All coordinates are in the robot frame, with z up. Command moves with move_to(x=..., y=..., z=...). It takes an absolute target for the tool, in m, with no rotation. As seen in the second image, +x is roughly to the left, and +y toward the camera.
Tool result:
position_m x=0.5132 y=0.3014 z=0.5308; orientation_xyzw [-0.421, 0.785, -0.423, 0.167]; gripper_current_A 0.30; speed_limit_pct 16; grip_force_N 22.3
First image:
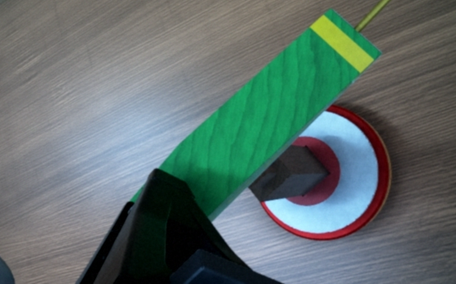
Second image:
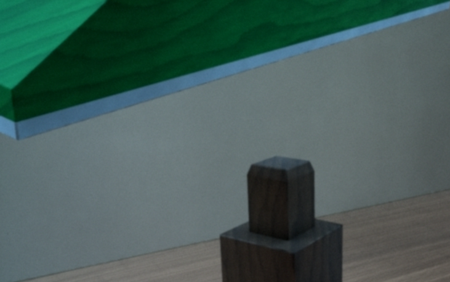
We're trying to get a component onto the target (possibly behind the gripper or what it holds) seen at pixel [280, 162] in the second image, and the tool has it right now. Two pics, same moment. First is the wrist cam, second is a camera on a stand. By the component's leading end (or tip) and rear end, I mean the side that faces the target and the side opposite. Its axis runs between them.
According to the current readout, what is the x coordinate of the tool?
0.5132

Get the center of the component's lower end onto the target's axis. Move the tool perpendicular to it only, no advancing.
move_to(x=0.5148, y=0.3019, z=0.5308)

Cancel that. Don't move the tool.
move_to(x=0.5132, y=0.3014, z=0.5308)
